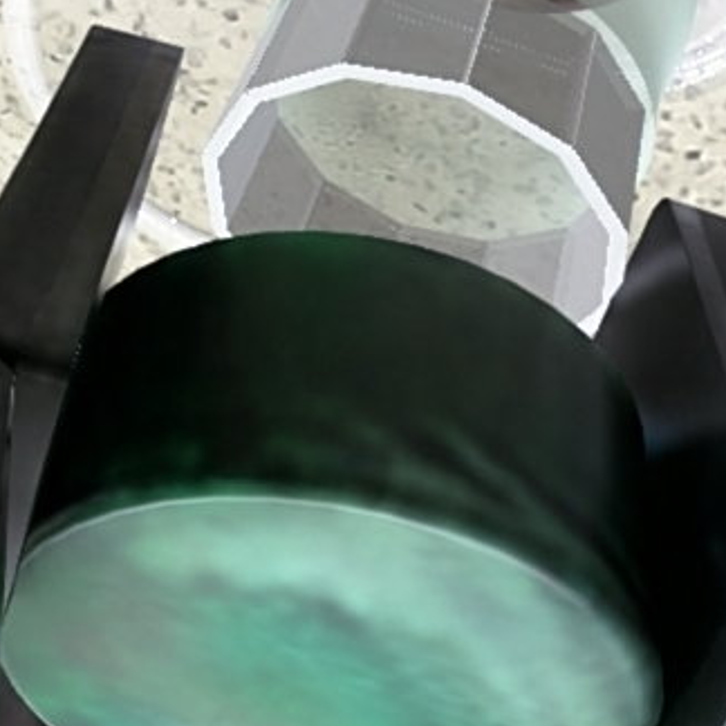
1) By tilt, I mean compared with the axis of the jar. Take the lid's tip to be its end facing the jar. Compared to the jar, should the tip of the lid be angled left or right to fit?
Right.
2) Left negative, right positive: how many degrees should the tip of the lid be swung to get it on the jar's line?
9°
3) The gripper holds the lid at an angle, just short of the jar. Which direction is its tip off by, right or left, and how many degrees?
Left, 9 degrees
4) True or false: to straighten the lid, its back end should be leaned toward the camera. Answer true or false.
false
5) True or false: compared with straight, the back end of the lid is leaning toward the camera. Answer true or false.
true
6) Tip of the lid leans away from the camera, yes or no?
Yes
